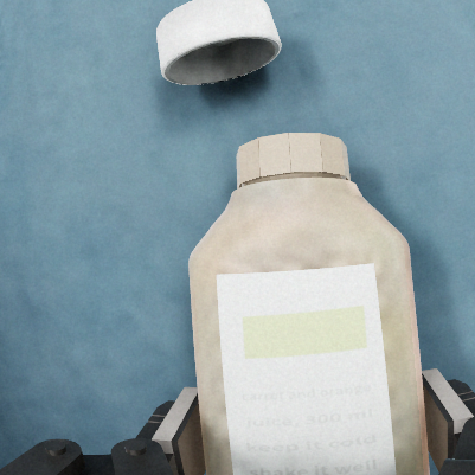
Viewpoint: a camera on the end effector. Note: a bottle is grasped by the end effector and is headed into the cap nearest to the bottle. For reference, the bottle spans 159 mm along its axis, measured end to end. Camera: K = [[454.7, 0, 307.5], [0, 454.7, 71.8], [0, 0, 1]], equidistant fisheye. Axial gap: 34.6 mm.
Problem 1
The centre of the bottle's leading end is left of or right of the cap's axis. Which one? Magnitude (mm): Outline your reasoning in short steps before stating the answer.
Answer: Leading end at (291, 151), cap at (222, 62)
Gap along the axis ≈ 34.6 mm
Pushed straight in, it lands at (263, 54)
Its miss has a component of 42.0 px right
Scale that way ≈ 2.95 px/mm
Offset = 42.0 / 2.95 = 14.2 mm
Answer: right, 14.2 mm

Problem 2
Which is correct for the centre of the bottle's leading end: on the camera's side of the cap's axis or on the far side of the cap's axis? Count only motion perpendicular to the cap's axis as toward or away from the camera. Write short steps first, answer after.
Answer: Leading end at (291, 151), cap at (222, 62)
Gap along the axis ≈ 34.6 mm
Pushed straight in, it lands at (263, 54)
Its miss has a component of 2.0 px away from the camera
Scale that way ≈ 1.0 px/mm
Offset = 2.0 / 1.0 = 2.0 mm
Answer: far side

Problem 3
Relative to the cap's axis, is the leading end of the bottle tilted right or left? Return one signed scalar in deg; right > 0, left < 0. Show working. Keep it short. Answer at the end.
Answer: Leading end at (291, 151)
50 mm back along its center line: (303, 308)
If it were straight, that would be at (335, 299)
The difference has a component of 33.9 px left
At about 3.27 px/mm, that's 33.9 / 3.27 = 10.4 mm
Its back end leans asin(10.4 / 50) = 12° that way, so its leading end points right
Answer: +12

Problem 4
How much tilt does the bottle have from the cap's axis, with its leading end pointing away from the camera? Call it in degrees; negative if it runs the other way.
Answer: +11

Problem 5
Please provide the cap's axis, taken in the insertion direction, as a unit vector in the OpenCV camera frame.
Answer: [-0.28, -0.92, 0.27]

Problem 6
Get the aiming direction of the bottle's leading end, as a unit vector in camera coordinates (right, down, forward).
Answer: [-0.08, -0.88, 0.47]

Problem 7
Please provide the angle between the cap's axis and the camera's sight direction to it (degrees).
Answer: 70°

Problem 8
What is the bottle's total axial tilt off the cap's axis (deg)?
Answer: 16°
